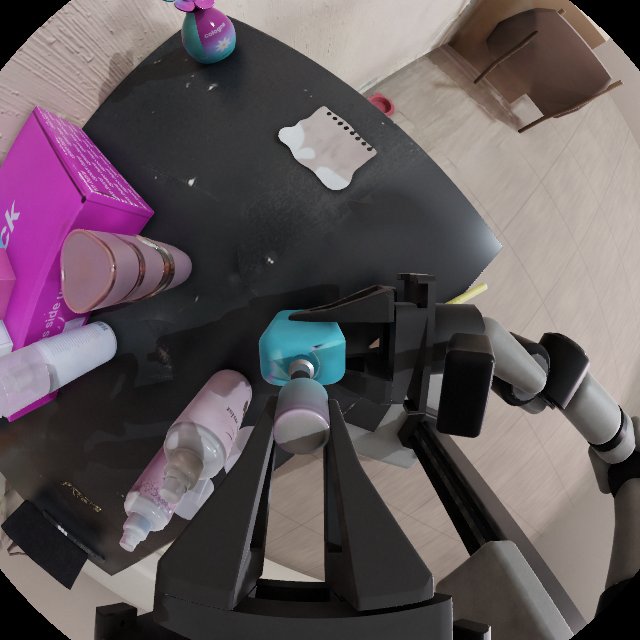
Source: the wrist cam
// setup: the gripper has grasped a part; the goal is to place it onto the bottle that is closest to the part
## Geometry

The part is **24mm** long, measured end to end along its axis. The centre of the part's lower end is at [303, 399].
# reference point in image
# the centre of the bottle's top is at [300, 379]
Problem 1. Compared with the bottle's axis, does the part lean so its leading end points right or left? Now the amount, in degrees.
Right, 1 degree
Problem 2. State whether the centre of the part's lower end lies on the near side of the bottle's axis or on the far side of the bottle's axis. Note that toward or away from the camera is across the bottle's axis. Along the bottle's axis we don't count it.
Near side
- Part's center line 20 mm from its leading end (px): [301, 427]
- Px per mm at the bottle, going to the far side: 1.8
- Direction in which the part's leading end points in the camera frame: [-0.02, -0.25, 0.97]
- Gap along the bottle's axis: 24.2 mm
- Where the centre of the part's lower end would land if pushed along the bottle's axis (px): [303, 378]
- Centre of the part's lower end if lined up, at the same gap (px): [299, 401]
